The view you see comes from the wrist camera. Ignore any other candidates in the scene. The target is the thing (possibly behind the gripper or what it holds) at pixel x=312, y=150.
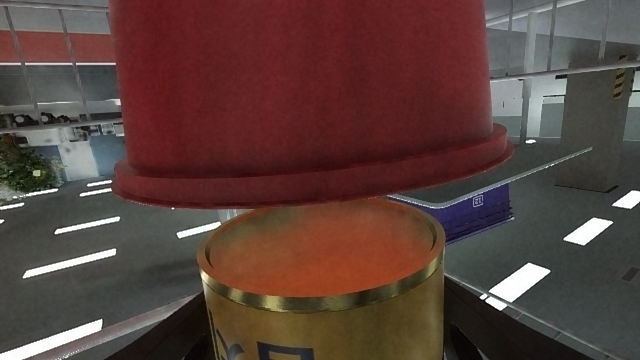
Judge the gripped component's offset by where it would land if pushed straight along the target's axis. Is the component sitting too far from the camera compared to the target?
No
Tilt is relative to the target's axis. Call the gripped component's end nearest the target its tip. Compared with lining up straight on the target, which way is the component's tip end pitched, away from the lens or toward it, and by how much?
Away from the lens, 1.6°
